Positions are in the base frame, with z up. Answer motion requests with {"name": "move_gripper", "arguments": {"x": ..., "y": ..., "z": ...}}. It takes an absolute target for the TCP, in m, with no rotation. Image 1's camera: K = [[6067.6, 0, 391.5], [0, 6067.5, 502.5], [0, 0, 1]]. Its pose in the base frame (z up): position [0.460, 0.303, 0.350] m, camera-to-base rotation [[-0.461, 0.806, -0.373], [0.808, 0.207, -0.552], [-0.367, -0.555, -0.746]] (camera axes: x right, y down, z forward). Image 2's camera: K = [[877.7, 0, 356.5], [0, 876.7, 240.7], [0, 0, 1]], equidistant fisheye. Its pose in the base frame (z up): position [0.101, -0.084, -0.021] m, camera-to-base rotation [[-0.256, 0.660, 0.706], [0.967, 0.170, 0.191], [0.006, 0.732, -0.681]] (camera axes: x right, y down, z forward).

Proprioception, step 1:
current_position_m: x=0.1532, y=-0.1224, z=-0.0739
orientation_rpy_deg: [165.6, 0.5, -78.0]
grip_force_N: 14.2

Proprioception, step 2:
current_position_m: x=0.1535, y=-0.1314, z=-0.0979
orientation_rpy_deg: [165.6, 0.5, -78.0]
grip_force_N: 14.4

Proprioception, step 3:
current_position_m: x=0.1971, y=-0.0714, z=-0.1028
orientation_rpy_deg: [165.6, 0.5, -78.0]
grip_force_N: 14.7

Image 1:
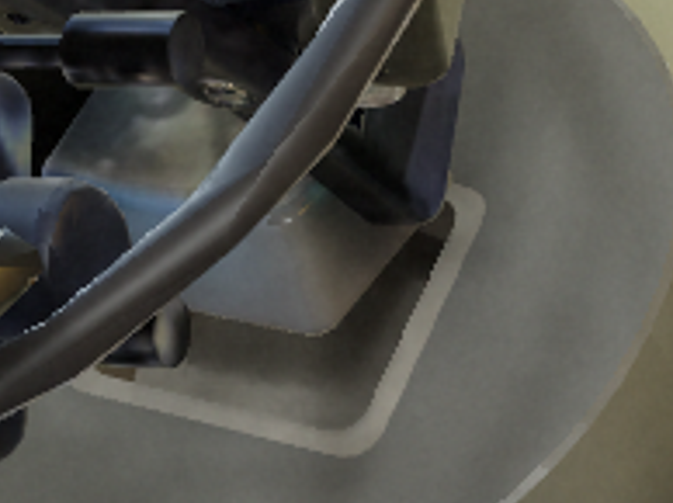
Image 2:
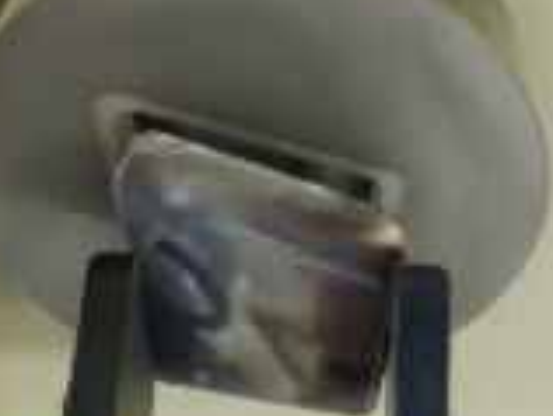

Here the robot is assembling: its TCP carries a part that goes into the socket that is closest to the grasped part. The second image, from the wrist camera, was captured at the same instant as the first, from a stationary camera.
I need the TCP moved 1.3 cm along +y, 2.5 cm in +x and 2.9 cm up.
{"name": "move_gripper", "arguments": {"x": 0.2221, "y": -0.0584, "z": -0.0738}}

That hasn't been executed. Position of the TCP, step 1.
x=0.1532, y=-0.1224, z=-0.0739

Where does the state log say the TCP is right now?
x=0.1971, y=-0.0714, z=-0.1028
